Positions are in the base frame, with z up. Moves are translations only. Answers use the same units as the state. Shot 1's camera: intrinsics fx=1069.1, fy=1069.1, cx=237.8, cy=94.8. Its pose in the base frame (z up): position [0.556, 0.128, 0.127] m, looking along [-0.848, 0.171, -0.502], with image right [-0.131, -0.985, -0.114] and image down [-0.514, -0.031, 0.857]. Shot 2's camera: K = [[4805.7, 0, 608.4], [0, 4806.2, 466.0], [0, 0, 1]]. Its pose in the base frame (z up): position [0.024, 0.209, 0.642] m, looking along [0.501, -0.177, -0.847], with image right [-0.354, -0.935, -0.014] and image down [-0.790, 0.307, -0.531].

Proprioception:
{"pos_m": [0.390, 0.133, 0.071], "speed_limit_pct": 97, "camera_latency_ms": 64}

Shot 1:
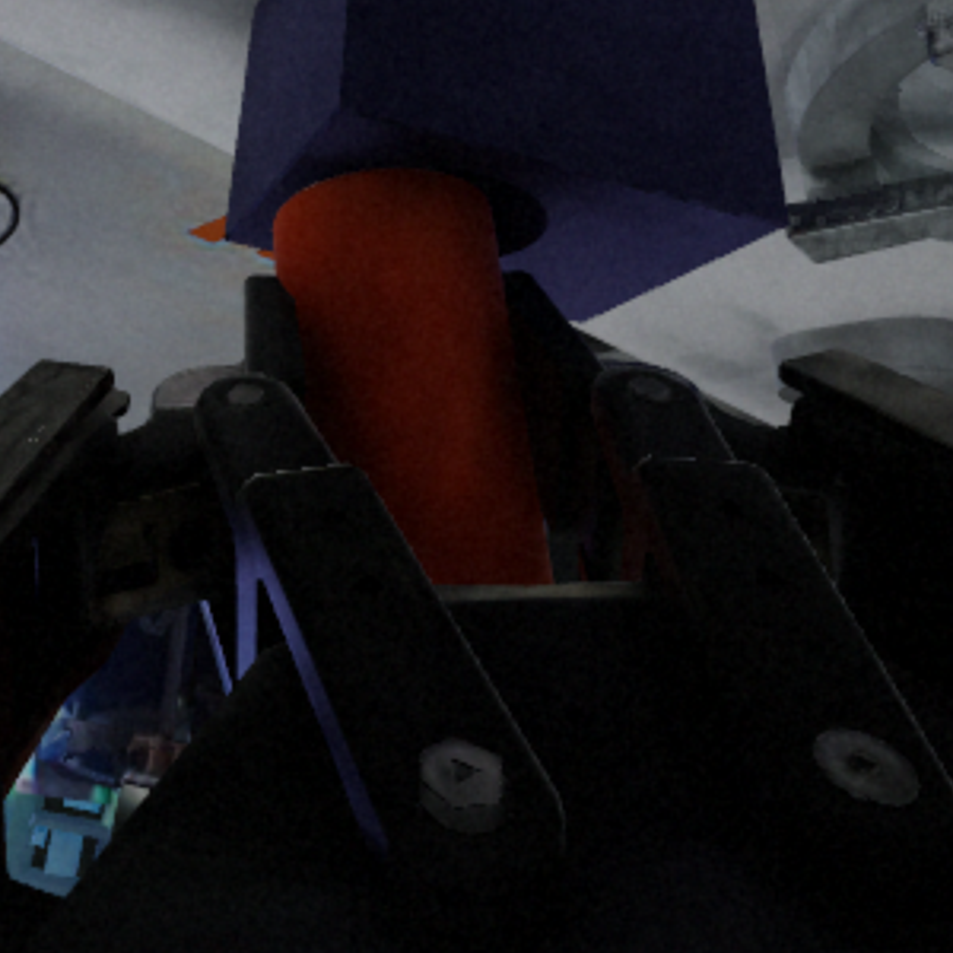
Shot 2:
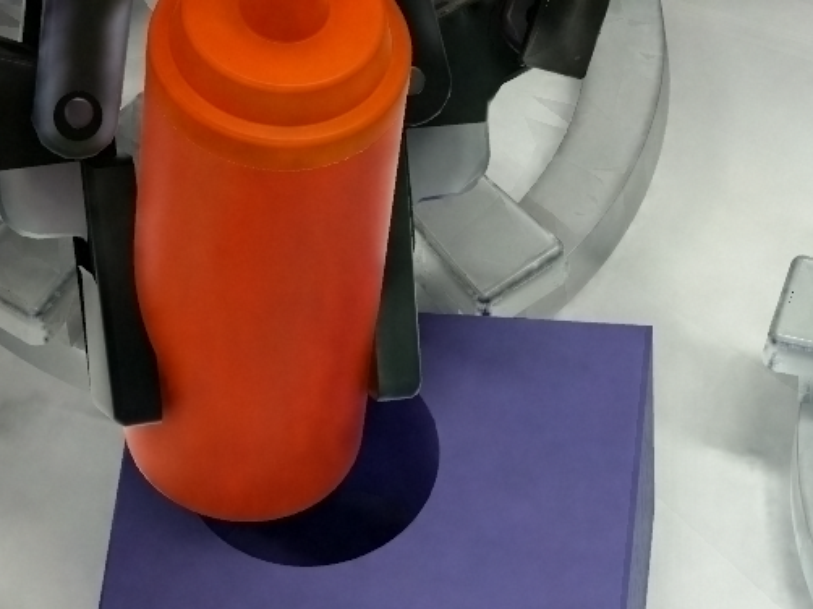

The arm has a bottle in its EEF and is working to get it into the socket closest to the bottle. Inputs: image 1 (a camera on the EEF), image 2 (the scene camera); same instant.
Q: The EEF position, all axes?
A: [0.390, 0.133, 0.071]
